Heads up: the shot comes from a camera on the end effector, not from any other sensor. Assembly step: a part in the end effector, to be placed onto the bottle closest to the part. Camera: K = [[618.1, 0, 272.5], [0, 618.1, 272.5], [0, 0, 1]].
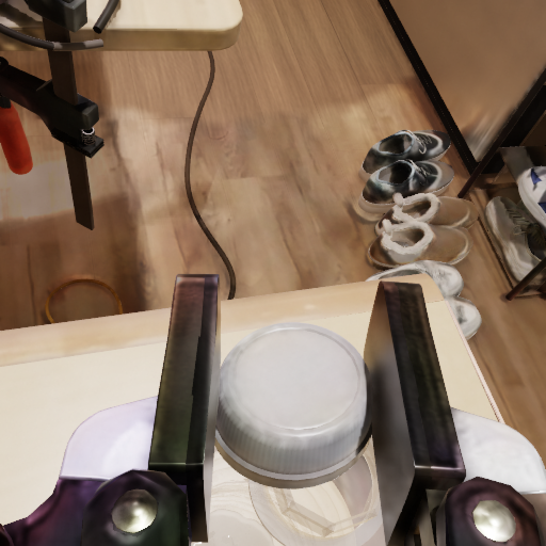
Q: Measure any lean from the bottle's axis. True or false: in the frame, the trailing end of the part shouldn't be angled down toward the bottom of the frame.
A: False
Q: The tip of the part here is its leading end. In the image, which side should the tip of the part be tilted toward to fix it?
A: Left
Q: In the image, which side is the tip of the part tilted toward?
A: Right
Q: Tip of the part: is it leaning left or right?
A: Right.
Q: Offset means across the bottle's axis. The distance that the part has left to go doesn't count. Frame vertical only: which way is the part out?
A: Toward the top
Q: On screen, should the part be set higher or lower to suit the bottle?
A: lower
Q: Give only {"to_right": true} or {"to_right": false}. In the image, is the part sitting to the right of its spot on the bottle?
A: {"to_right": false}
